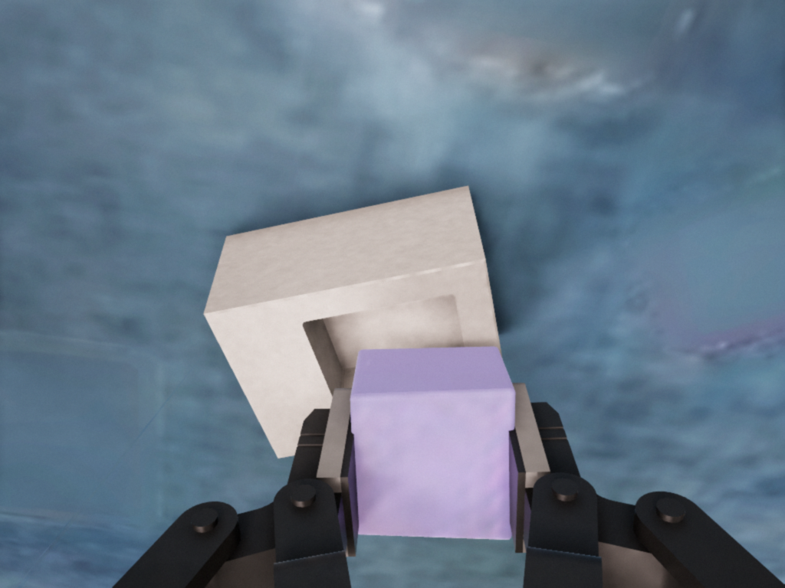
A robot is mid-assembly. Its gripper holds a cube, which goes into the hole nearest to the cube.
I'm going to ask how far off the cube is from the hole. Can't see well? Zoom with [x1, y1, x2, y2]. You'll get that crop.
[240, 208, 620, 588]
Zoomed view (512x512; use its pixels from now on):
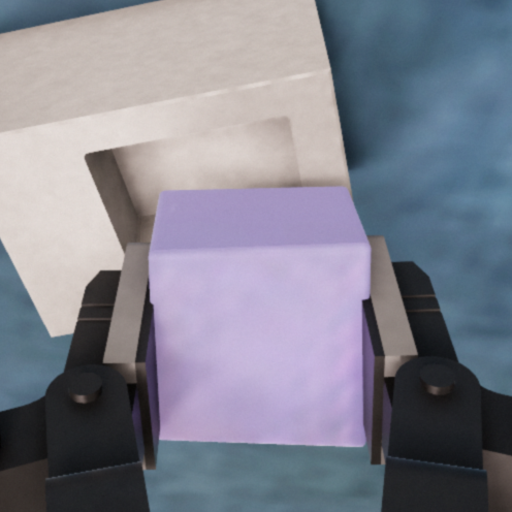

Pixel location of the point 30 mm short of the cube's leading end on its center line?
(257,334)

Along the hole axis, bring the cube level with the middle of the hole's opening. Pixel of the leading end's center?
(249,212)

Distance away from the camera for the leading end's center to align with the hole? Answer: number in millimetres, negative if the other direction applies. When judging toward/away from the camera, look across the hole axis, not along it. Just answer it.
-2.7

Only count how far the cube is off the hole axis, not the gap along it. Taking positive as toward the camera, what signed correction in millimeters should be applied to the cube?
+2.7 mm

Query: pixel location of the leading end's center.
(255,271)

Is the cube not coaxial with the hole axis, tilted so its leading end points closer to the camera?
no

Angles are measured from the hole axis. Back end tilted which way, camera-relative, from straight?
Toward the camera.

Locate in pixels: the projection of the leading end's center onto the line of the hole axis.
(208,265)

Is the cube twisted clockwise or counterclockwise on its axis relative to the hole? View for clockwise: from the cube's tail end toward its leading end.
clockwise

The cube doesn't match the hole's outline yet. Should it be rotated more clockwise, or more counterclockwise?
It should be rotated more counterclockwise.

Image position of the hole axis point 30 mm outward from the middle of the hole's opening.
(210,314)

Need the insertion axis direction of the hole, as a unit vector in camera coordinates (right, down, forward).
[-0.03, -0.62, 0.79]

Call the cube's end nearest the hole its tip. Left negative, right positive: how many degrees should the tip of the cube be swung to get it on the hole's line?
-2.1°

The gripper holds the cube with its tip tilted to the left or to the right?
The tip is tilted to the right.

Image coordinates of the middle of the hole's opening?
(206,206)

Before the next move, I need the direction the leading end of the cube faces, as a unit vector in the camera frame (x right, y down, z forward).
[0.04, -0.20, 0.98]
